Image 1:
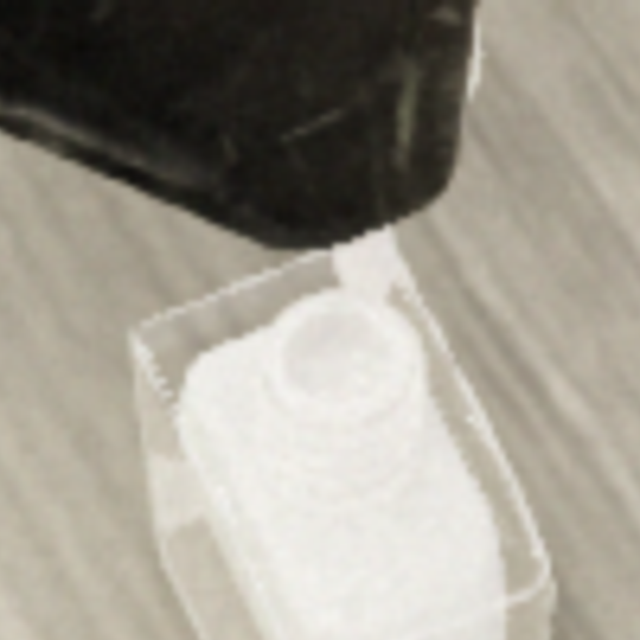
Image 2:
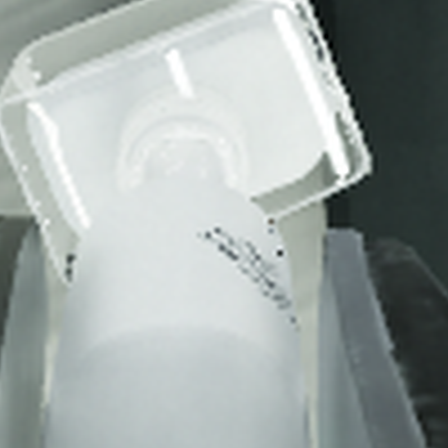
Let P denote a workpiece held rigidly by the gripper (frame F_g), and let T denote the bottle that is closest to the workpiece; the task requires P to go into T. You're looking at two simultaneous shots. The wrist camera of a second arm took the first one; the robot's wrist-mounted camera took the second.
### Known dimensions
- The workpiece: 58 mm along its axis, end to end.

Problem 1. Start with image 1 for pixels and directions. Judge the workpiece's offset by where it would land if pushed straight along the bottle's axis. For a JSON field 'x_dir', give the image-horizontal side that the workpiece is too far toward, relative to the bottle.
right
